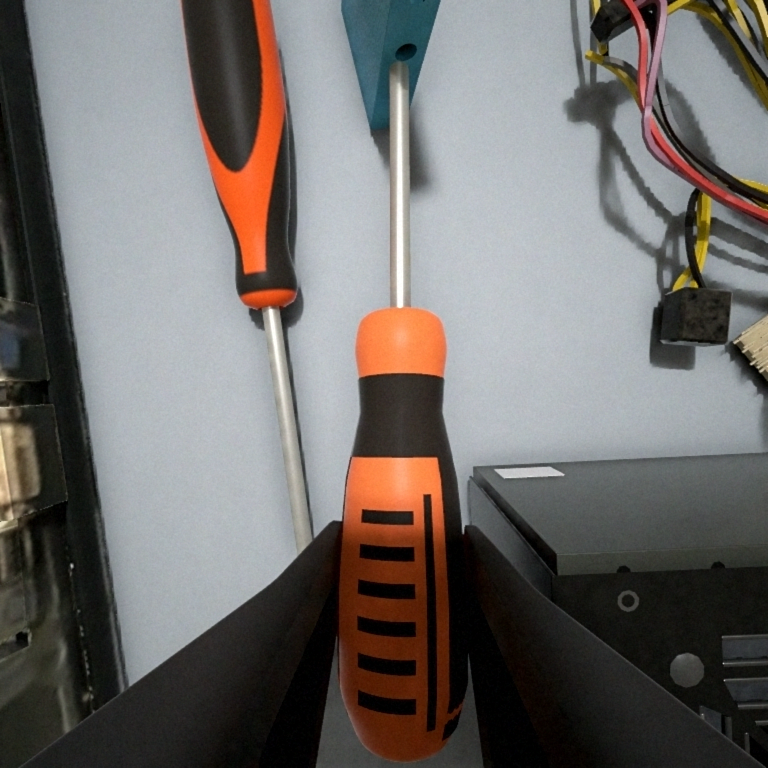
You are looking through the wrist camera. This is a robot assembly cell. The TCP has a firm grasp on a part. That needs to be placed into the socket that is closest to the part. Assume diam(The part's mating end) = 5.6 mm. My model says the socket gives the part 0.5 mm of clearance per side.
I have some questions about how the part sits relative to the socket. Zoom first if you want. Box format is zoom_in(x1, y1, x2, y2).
zoom_in(330, 20, 470, 160)
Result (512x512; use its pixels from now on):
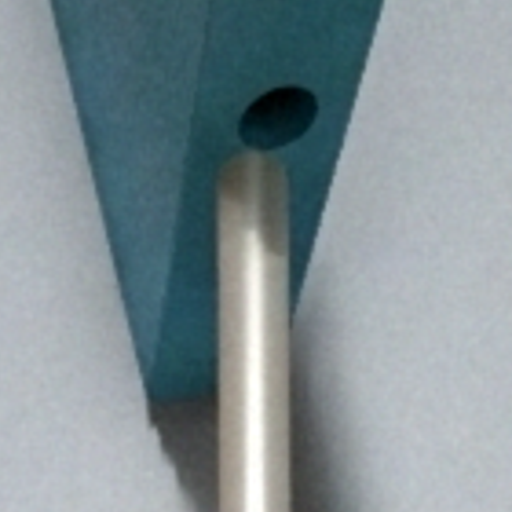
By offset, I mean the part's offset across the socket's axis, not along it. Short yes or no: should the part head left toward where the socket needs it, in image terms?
No
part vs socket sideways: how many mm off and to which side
3.0 mm, left
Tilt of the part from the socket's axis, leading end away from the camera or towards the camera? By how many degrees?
Away, 11°
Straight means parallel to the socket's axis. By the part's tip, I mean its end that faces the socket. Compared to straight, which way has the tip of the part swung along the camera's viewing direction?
Away from the camera
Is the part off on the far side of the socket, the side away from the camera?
Yes
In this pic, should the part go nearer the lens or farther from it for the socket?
Nearer
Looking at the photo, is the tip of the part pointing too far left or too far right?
It's pointing too far right.
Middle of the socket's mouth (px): x=277, y=118
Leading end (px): x=252, y=178
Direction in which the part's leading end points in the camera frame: [0.00, -0.99, 0.15]
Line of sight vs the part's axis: 46°
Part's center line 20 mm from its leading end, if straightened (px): x=310, y=419
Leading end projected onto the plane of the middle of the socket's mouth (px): x=243, y=142
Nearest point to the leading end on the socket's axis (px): x=286, y=154
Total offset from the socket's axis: 3.2 mm
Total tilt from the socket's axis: 16°
